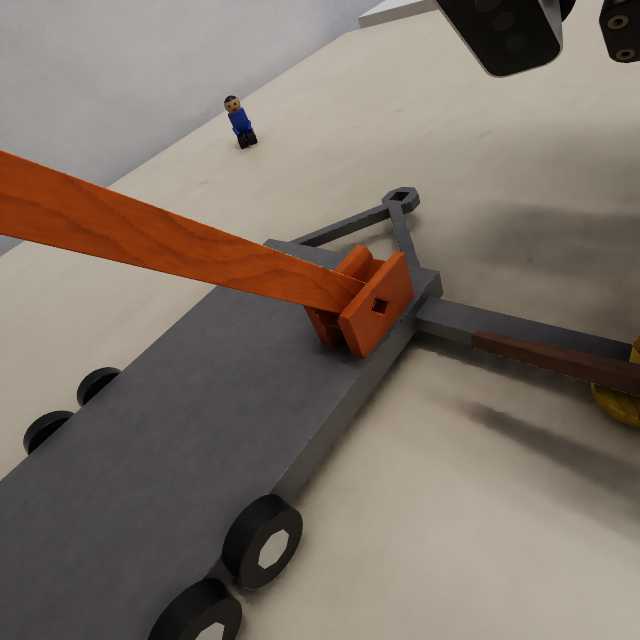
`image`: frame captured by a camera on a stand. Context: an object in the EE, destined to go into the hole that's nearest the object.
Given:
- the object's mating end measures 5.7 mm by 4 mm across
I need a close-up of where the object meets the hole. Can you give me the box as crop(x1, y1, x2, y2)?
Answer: crop(300, 160, 640, 500)
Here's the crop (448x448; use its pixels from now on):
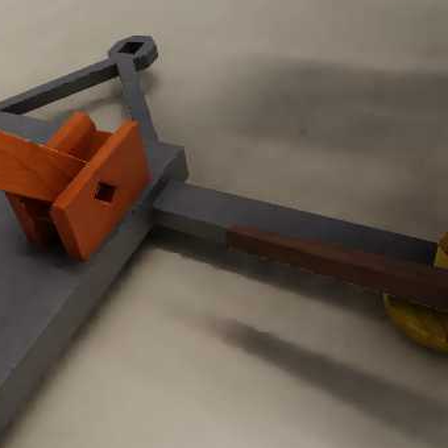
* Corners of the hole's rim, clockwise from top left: [100, 180], [118, 186], [112, 204], [95, 199]
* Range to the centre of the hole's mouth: 13.7 cm
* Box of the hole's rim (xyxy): [95, 180, 118, 204]
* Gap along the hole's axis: 32.0 mm

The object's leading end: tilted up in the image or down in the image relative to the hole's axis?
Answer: Down

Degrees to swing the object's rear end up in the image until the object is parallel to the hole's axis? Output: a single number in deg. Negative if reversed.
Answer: -2
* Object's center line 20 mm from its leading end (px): [330, 260]

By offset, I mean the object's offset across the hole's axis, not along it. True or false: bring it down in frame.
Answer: False

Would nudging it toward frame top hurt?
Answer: No
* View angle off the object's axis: 65 degrees

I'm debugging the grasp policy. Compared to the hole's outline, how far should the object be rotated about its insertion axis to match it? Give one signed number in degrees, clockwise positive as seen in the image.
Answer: 23°
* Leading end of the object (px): [230, 235]
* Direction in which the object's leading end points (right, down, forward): [-0.67, -0.20, 0.71]

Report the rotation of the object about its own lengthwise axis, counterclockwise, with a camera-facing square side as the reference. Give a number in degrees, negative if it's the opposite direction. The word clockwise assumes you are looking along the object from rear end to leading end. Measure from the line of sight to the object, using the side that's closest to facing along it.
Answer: 22
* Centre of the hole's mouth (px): [106, 192]
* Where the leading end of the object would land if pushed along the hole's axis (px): [106, 199]

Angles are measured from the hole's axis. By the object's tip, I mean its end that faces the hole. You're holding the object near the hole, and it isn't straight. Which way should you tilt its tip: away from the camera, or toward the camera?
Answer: toward

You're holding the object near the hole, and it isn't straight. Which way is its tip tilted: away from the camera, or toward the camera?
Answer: away
